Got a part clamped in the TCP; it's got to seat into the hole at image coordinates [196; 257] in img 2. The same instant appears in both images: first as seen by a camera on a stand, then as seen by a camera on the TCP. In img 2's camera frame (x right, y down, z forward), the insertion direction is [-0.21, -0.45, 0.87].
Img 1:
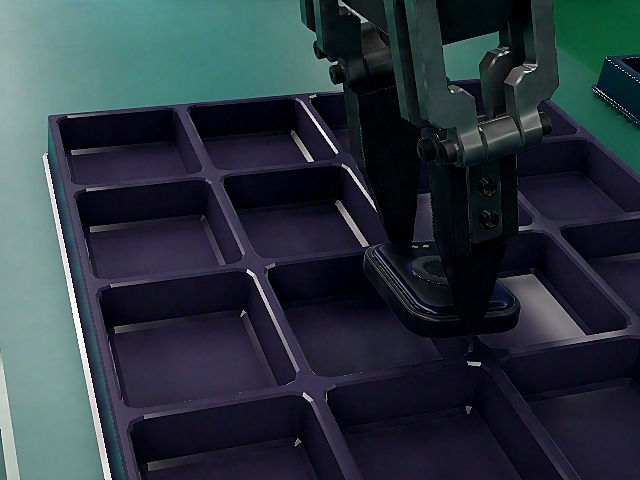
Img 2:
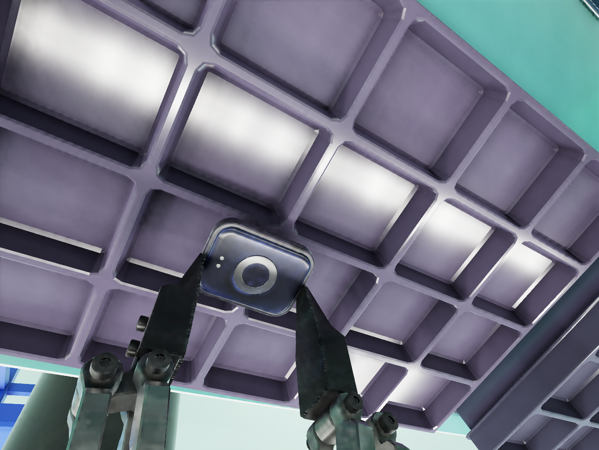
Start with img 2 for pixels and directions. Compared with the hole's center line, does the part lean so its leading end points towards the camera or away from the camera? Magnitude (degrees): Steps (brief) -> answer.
Leading end at (254, 265)
10 mm back along its center line: (255, 275)
If it were straight, that would be at (256, 276)
The difference has a component of 1.9 px towards the camera
At about 1.79 px/mm, that's 1.9 / 1.79 = 1.1 mm
Its tail end leans asin(1.1 / 10) = 6° that way, so its leading end points away from the camera
Answer: 6° away

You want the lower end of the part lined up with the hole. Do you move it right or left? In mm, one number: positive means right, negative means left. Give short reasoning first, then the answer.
Leading end at (254, 265), hole at (196, 257)
Gap along the axis ≈ 17.0 mm
Pushed straight in, it lands at (251, 247)
Its miss has a component of 55.2 px right
Scale that way ≈ 1.95 px/mm
Offset = 55.2 / 1.95 = 28.3 mm
Answer: -28.3

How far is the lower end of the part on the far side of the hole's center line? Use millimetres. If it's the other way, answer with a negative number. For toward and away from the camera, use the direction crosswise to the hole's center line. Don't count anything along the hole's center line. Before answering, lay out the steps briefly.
Img 2: leading end at (254, 265), hole at (196, 257)
Img 1: leading end at (437, 297), hole at (363, 306)
Let g be the gap along the axis, d the offset away from img 2's camera, and s the offset to the right in img 2
s ≈ 28.2 mm
In img 2 it looks 2.2 mm out along the axis: 0.53 g + 0.84 d - 0.12 s = 2.2
In img 1 it looks 4.9 mm out along the axis: 0.82 g - 0.43 d - 0.38 s = 4.9
Solving: g = 16.9 mm, d = -4.0 mm
Answer: -4.0

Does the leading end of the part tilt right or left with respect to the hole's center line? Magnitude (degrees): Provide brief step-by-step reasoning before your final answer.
Leading end at (254, 265)
10 mm back along its center line: (255, 275)
If it were straight, that would be at (256, 276)
The difference has a component of 0.6 px left
At about 2.17 px/mm, that's 0.6 / 2.17 = 0.3 mm
Its tail end leans asin(0.3 / 10) = 2° that way, so its leading end points right
Answer: 2° right
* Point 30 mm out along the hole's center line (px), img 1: (369, 232)
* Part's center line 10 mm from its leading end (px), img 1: (441, 270)
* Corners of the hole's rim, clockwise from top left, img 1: (260, 265), (403, 246), (478, 352), (314, 379)
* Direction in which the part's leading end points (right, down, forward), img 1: [-0.10, 0.89, 0.44]
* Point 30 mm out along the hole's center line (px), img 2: (193, 293)
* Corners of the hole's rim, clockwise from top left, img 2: (148, 184), (279, 235), (233, 315), (109, 280)
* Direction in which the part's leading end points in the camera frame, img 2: [-0.18, -0.35, 0.92]
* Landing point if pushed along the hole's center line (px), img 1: (432, 339)
